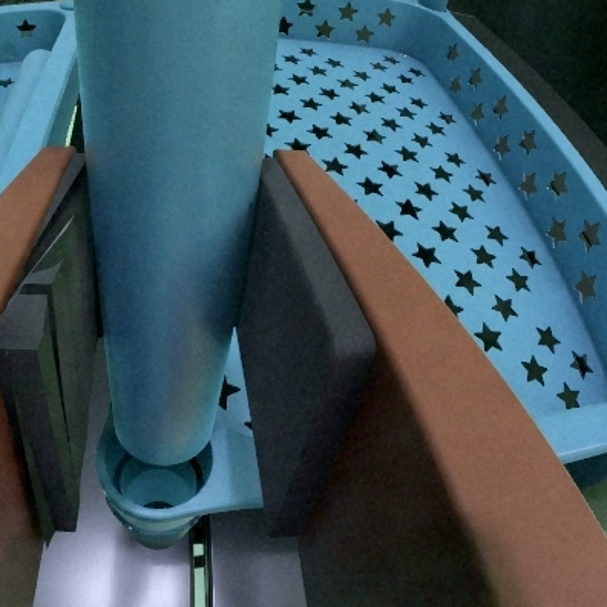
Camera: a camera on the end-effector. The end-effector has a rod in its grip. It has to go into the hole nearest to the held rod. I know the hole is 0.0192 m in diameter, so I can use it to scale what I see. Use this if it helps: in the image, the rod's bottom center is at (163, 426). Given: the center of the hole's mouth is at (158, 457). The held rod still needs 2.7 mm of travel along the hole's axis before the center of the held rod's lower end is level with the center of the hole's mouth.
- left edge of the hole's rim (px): (105, 455)
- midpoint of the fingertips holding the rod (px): (172, 244)
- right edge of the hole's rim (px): (212, 457)
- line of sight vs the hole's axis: 18.0°
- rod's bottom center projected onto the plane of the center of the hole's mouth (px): (163, 431)
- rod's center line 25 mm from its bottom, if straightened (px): (165, 359)
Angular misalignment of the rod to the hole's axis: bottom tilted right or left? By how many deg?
left, 0.6°
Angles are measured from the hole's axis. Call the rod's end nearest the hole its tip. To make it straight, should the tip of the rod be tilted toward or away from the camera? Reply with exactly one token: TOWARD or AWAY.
AWAY
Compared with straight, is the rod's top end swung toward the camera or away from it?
The top end is swung away from the camera.
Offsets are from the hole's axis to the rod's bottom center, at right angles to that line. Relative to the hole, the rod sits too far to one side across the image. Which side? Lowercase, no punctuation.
right
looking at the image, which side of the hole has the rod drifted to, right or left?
right
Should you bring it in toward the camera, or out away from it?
In toward the camera
